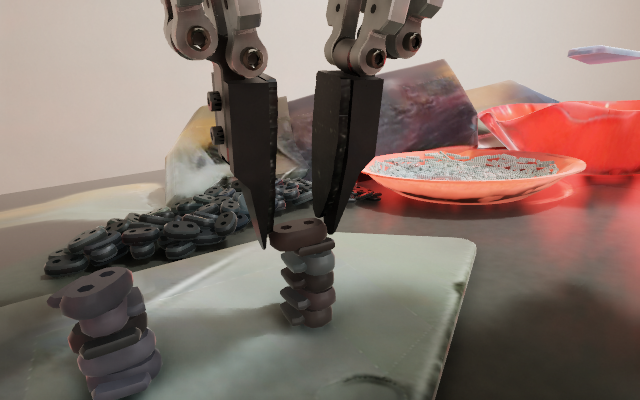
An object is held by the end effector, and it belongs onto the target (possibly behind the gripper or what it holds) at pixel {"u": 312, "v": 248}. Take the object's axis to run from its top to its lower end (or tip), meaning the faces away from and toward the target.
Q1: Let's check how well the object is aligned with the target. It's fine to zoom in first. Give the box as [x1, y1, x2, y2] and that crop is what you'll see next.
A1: [240, 190, 350, 300]
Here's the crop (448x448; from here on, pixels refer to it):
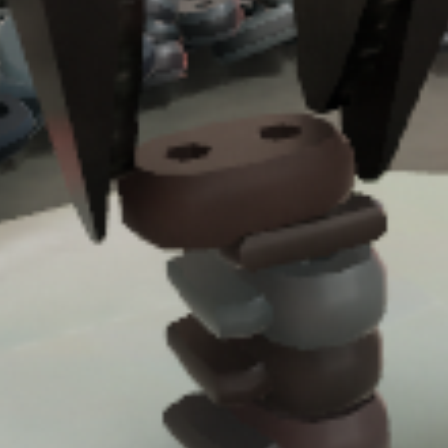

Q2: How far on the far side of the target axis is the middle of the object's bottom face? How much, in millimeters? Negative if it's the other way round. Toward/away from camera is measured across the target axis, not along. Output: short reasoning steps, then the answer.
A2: Lower end at [239, 215], target at [296, 237]
Gap along the axis ≈ 4.7 mm
Pushed straight on, it lands at [243, 262]
Its miss has a component of 21.2 px nearer to the camera
Scale that way ≈ 4.17 px/mm
Offset = 21.2 / 4.17 = 5.1 mm
=> -5.1

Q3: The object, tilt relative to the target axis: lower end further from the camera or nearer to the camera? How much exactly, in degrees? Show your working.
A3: Lower end at [239, 215]
10 mm back along its center line: [230, 113]
If it were straight, that would be at [232, 112]
The difference has a component of 0.5 px nearer to the camera
At about 3.39 px/mm, that's 0.5 / 3.39 = 0.1 mm
Its top leans asin(0.1 / 10) = 1° that way, so its lower end points further from the camera
=> 1 deg further

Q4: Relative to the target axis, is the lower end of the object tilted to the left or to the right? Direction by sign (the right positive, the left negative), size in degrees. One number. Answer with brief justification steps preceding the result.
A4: Lower end at [239, 215]
10 mm back along its center line: [230, 113]
If it were straight, that would be at [232, 112]
The difference has a component of 1.2 px to the left
At about 11.09 px/mm, that's 1.2 / 11.09 = 0.1 mm
Its top leans asin(0.1 / 10) = 1° that way, so its lower end points to the right
=> 1

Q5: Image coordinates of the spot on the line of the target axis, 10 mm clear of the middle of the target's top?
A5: [289, 139]

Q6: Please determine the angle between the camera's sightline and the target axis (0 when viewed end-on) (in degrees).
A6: 67

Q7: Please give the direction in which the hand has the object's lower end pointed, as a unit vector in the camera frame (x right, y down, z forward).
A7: [0.07, 0.96, 0.28]

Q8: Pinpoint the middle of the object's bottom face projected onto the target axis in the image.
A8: [293, 191]

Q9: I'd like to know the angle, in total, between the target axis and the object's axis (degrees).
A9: 1
